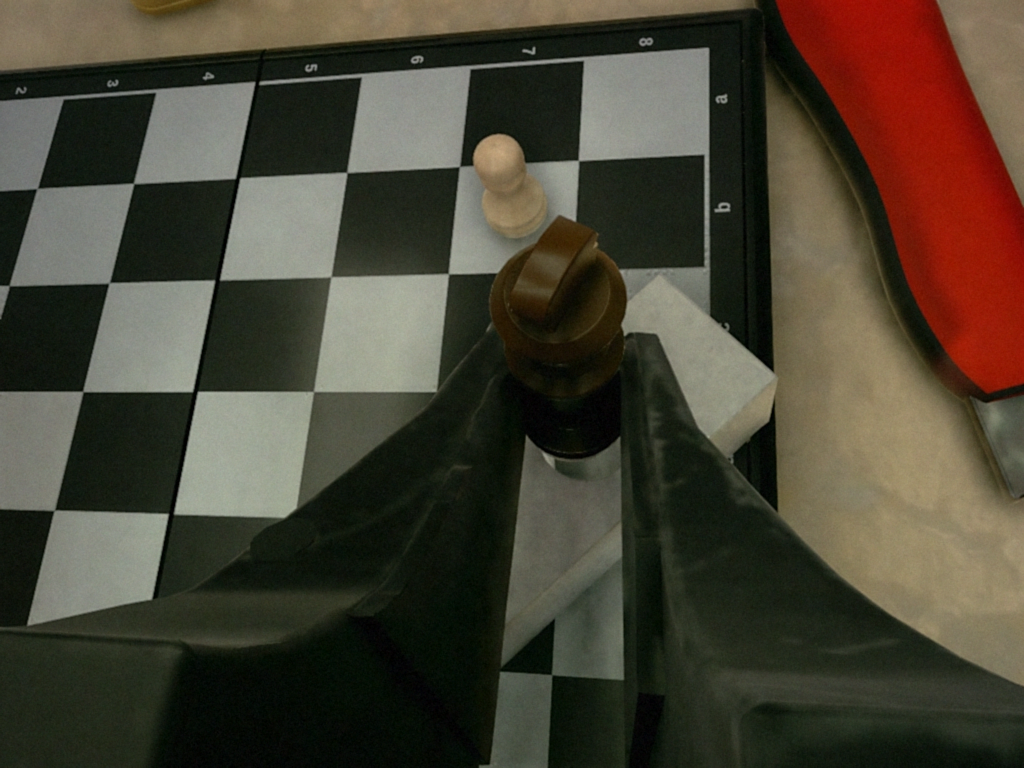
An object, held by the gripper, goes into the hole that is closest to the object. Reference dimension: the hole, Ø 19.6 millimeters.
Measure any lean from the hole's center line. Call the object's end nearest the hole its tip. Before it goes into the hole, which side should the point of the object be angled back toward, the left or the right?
It should be angled back toward the right.

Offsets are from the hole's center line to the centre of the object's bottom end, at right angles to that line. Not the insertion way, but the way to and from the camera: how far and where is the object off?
5.1 mm too close to the camera
